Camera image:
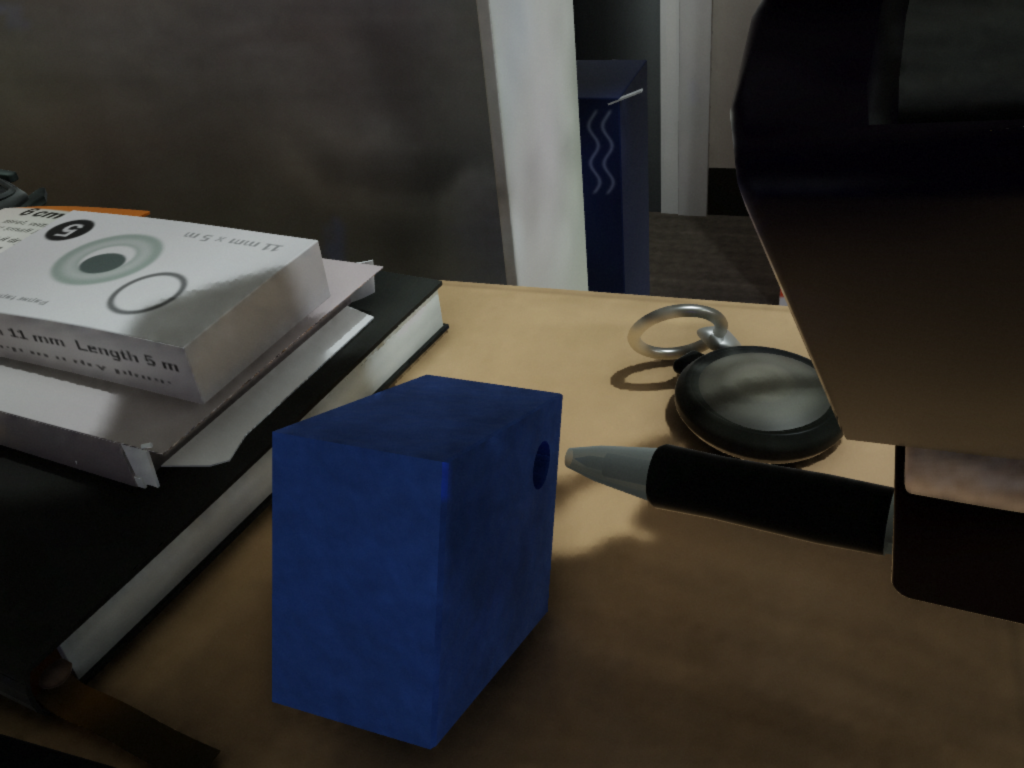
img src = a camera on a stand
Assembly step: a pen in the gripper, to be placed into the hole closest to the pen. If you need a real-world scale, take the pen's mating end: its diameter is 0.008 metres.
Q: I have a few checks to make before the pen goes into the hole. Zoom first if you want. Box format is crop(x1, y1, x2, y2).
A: crop(500, 330, 730, 560)
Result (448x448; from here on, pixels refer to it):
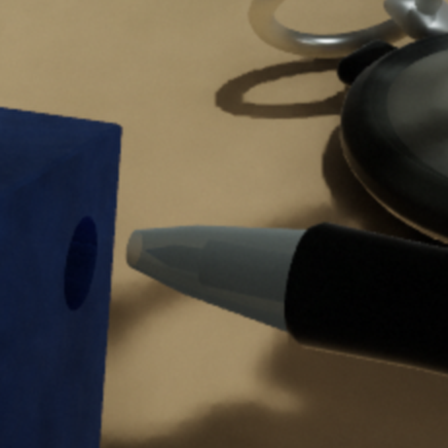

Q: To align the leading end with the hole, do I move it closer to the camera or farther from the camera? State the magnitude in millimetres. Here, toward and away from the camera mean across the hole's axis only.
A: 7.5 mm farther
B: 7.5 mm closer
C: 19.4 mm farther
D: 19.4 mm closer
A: B

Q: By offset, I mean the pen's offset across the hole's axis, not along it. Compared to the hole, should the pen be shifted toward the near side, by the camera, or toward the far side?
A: Toward the near side, 7.5 mm.

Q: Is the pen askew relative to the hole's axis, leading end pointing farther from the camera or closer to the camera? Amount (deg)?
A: 7° farther

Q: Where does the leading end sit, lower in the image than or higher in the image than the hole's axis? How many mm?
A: 2.2 mm higher
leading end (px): [134, 248]
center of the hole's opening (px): [81, 263]
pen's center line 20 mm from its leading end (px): [336, 288]
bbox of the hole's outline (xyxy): [64, 215, 97, 310]
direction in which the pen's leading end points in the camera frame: [-0.87, -0.14, 0.47]
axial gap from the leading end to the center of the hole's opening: 2.5 mm
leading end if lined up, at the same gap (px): [107, 267]
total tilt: 7°
